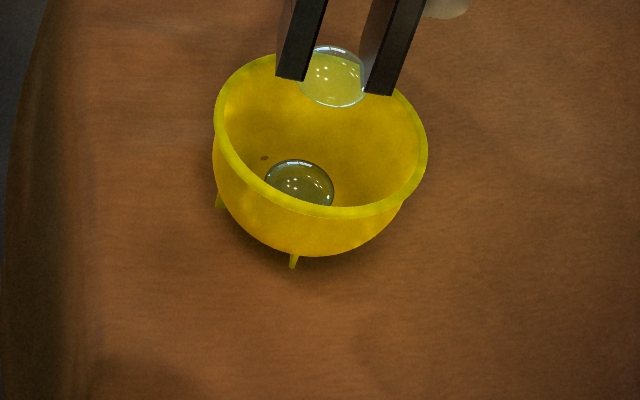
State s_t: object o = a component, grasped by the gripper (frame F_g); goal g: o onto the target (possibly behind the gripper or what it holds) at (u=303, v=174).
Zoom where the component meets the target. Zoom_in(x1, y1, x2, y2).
zoom_in(210, 40, 420, 250)
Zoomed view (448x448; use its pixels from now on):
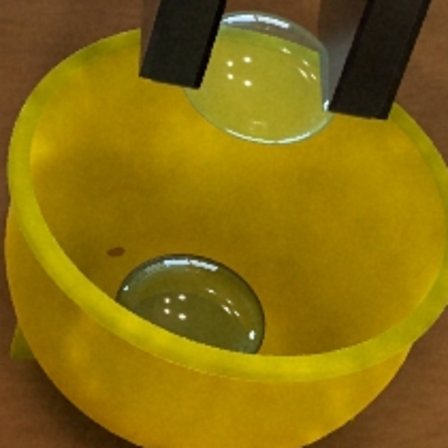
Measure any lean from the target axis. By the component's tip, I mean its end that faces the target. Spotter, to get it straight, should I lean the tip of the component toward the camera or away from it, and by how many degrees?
Toward the camera, 2.1°
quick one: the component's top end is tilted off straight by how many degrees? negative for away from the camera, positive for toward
+2.1°
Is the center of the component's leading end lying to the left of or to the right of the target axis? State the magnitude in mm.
1.6 mm left
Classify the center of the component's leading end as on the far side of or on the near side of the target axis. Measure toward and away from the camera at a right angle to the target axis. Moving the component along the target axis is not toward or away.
far side
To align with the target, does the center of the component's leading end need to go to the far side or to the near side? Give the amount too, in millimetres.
1.4 mm to the near side
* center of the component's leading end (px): (255, 92)
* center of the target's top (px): (200, 287)
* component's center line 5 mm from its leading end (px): (265, 65)
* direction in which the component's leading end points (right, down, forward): [-0.25, 0.60, 0.76]
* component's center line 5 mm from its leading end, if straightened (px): (264, 64)
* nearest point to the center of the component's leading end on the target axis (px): (264, 103)
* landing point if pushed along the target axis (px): (191, 276)
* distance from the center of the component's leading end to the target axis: 2.1 mm
